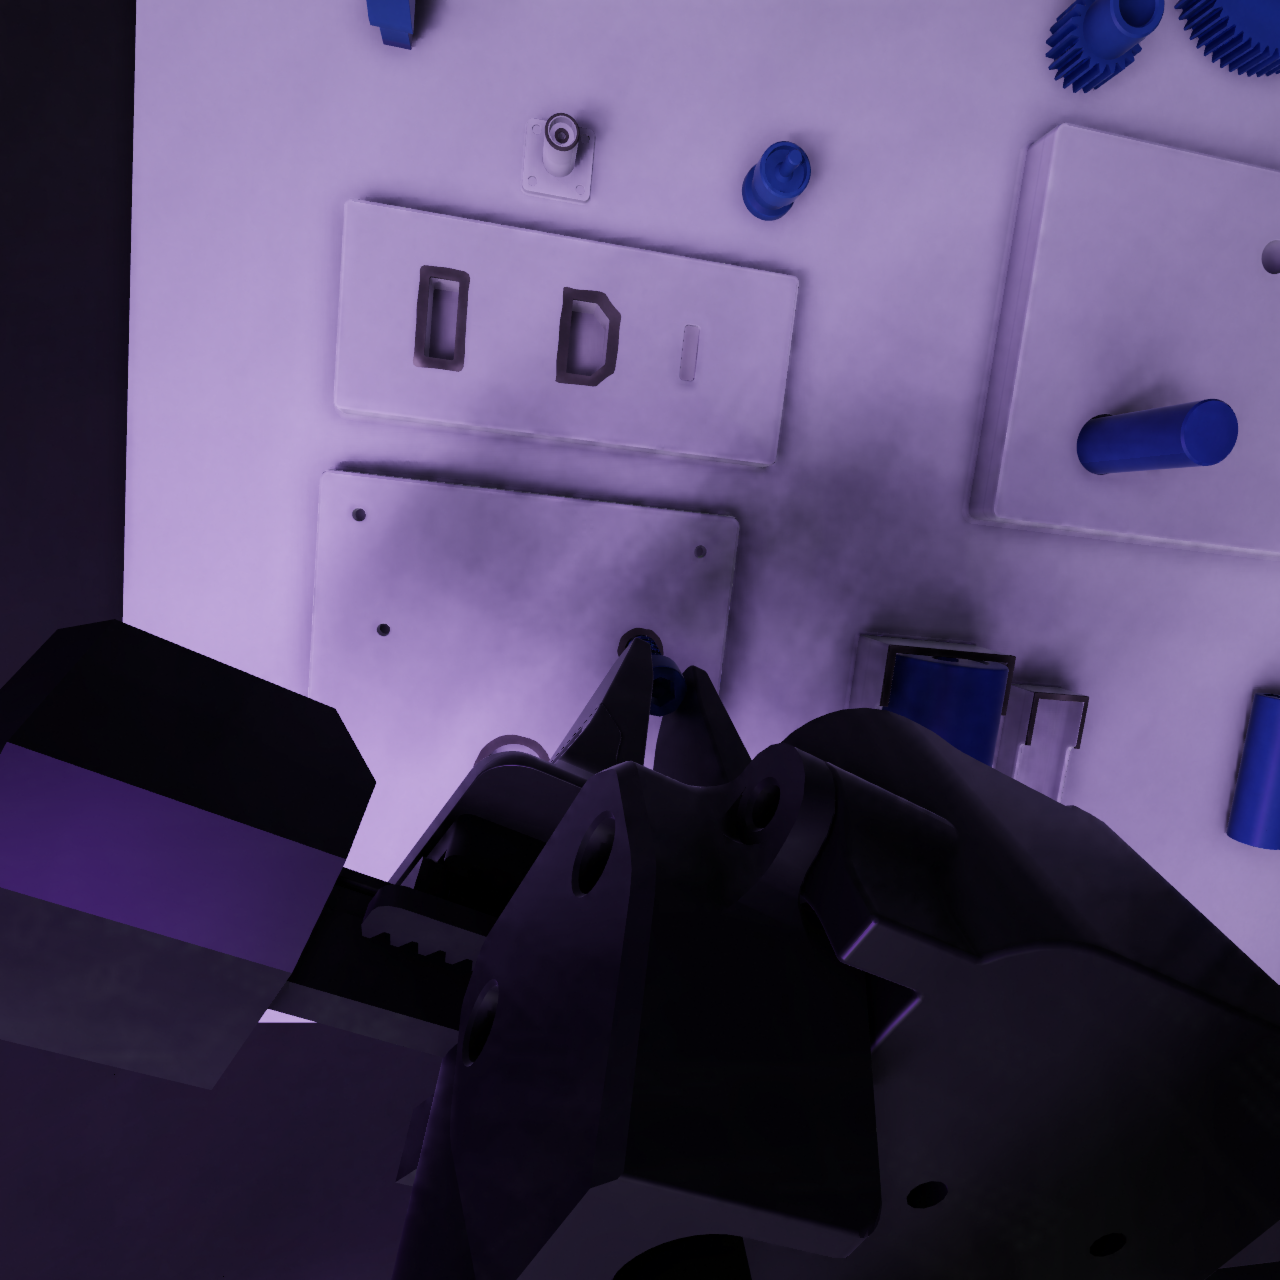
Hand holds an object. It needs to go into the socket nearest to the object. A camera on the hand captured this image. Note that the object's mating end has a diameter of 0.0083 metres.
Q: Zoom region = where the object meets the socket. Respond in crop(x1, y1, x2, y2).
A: crop(590, 610, 690, 710)
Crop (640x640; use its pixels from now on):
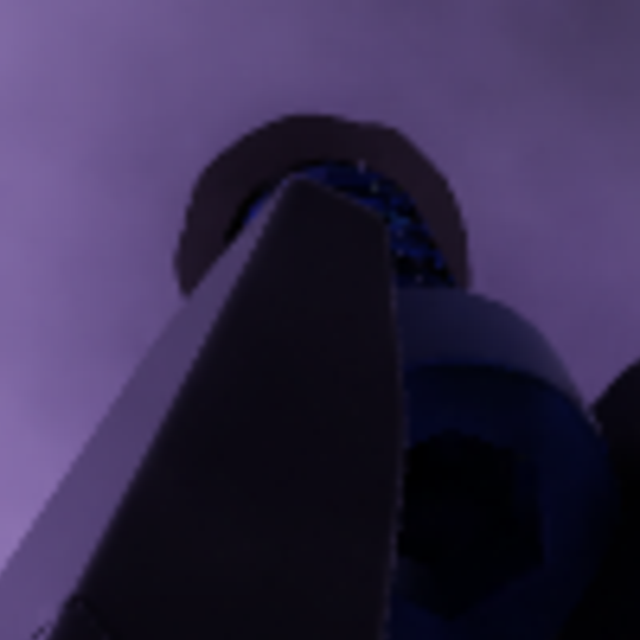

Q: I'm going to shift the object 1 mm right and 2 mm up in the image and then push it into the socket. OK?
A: No. That move goes the wrong way. Tilt the object's tail end 11° up in the image, pivoting on its leading end. Move the object 1 mm right and 2 mm down in the image. Then push it straight in.
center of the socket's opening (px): (323, 259)
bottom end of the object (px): (329, 251)
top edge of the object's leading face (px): (332, 157)
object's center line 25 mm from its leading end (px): (422, 482)
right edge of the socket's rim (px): (423, 256)
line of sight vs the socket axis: 13°
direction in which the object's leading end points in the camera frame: [-0.13, -0.33, 0.94]
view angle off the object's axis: 21°
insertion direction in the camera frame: [-0.16, -0.15, 0.98]
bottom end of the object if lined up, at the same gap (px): (361, 298)
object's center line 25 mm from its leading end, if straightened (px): (439, 361)
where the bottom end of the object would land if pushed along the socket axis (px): (292, 215)
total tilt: 11°
